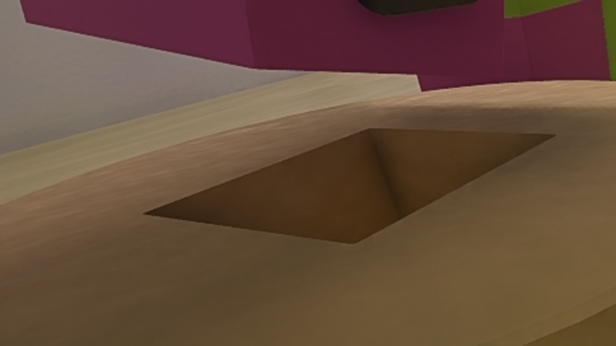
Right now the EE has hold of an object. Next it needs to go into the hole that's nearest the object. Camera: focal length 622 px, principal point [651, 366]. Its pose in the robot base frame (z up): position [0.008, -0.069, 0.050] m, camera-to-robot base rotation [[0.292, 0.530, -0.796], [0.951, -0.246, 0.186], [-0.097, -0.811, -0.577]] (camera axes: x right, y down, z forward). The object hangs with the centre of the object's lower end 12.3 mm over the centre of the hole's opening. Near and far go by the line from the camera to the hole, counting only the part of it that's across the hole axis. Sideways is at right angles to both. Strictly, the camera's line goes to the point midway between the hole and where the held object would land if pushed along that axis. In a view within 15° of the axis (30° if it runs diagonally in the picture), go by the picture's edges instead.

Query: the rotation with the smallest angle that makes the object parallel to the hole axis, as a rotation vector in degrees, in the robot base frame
[15, 4, 0]

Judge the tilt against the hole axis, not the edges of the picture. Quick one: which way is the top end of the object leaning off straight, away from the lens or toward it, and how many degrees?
Away from the lens, 2°

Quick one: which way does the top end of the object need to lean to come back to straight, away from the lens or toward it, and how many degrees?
Toward the lens, 2°

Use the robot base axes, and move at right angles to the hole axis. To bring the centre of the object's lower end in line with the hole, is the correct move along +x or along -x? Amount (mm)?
+x, 4.2 mm

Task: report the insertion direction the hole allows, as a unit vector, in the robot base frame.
[0.00, 0.00, -1.00]

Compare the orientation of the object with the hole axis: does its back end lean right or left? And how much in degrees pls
right, 15°

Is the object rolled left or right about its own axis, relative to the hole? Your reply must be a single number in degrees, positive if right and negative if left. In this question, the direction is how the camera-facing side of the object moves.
0

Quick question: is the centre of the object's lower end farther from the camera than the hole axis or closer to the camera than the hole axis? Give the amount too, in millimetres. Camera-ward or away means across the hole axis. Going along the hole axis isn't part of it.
farther, 4.7 mm

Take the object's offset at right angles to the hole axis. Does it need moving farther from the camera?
No.

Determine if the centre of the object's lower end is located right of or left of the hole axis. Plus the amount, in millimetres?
left, 2.6 mm

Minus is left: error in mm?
-2.6 mm
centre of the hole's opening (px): [363, 171]
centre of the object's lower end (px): [292, 53]
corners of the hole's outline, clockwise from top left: [140, 214], [369, 127], [558, 134], [354, 244]
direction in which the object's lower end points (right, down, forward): [-0.13, 0.88, 0.45]
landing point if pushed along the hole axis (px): [337, 166]
